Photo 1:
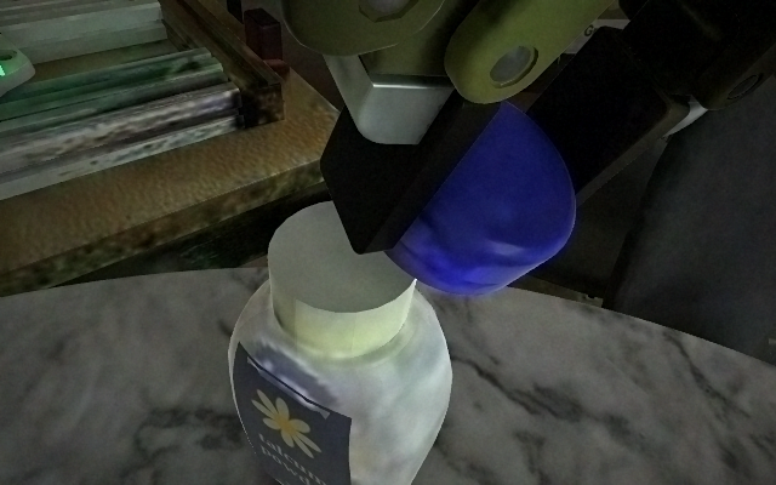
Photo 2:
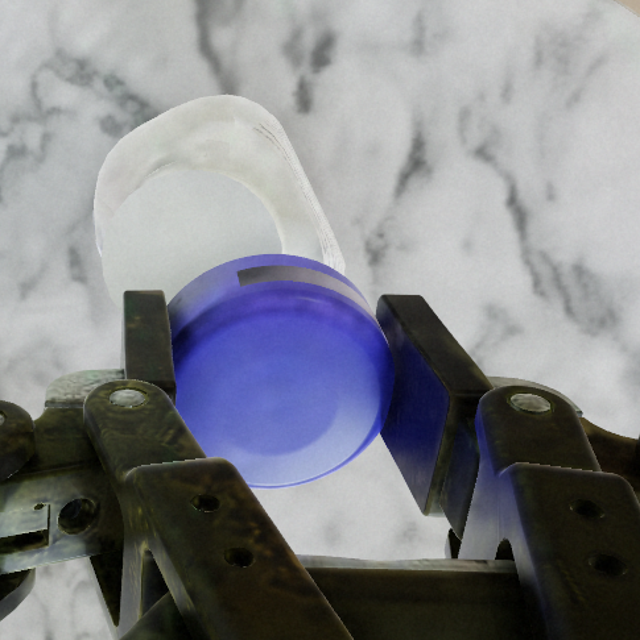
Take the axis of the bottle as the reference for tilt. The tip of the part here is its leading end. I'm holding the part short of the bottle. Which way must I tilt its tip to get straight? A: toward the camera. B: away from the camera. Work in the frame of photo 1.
A
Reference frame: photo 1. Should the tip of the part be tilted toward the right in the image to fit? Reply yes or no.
yes
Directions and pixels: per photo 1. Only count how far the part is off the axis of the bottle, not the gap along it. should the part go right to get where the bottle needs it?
no
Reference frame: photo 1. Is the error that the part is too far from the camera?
No
